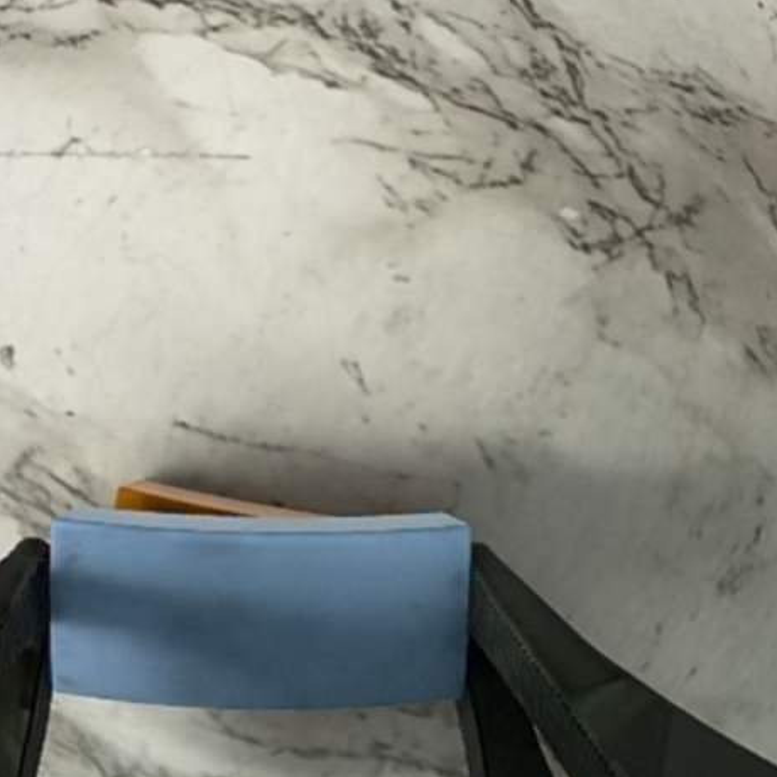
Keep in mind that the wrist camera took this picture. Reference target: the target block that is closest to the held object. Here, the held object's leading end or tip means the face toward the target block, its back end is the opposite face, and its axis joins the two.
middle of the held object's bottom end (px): (259, 599)
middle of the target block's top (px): (264, 595)
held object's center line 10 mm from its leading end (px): (259, 617)
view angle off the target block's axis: 16.8°
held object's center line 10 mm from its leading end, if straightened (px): (255, 617)
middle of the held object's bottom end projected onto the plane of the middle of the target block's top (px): (262, 586)
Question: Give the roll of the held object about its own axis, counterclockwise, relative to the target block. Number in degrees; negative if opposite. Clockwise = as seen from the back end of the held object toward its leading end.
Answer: 9.1
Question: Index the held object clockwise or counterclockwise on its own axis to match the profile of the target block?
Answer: clockwise
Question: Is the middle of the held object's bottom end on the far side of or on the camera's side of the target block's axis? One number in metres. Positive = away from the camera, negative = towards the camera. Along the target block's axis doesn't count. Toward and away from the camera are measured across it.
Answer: -0.002
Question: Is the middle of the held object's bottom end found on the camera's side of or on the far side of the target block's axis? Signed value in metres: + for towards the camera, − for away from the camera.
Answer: 0.002
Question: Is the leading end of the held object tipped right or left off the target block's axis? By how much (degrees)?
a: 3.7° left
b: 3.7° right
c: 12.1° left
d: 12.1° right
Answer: a
